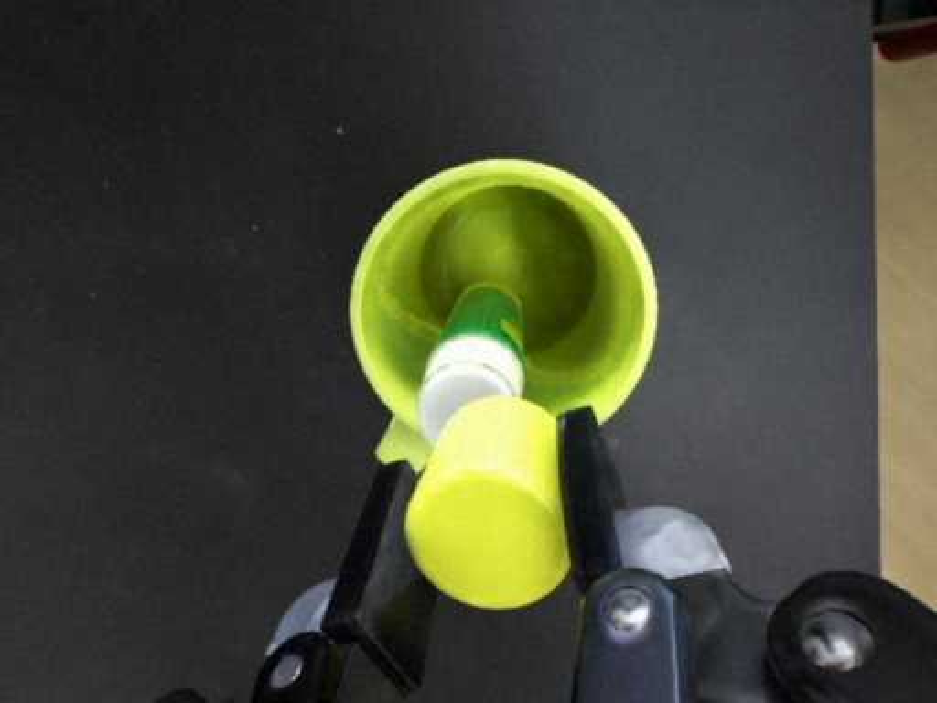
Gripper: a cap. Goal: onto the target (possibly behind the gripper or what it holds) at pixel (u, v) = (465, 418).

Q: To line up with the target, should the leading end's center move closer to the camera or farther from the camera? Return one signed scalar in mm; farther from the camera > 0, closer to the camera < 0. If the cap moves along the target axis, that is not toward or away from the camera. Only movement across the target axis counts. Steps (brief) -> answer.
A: Leading end at (504,458), target at (465,418)
Gap along the axis ≈ 13.0 mm
Pushed straight on, it lands at (505,432)
Its miss has a component of 7.9 px farther from the camera
Scale that way ≈ 3.61 px/mm
Offset = 7.9 / 3.61 = 2.2 mm
Answer: -2.2
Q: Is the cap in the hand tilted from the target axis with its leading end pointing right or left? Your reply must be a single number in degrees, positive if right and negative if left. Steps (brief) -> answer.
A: Leading end at (504,458)
20 mm back along its center line: (493,511)
If it were straight, that would be at (501,511)
The difference has a component of 8.3 px left
At about 5.26 px/mm, that's 8.3 / 5.26 = 1.6 mm
Its back end leans asin(1.6 / 20) = 5° that way, so its leading end points right
Answer: 5
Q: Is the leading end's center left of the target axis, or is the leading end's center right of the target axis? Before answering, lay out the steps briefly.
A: Leading end at (504,458), target at (465,418)
Gap along the axis ≈ 13.0 mm
Pushed straight on, it lands at (505,432)
Its miss has a component of 41.8 px right
Scale that way ≈ 4.0 px/mm
Offset = 41.8 / 4.0 = 10.4 mm
Answer: right
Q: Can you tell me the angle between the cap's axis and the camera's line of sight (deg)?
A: 30 degrees
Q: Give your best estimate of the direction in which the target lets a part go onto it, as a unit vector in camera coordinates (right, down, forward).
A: [0.09, -0.31, 0.95]
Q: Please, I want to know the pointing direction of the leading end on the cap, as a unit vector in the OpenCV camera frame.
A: [0.17, -0.31, 0.93]
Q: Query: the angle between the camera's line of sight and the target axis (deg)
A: 26 degrees
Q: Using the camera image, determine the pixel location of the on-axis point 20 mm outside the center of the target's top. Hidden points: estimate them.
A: (456,458)
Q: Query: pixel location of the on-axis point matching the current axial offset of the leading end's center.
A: (459,443)
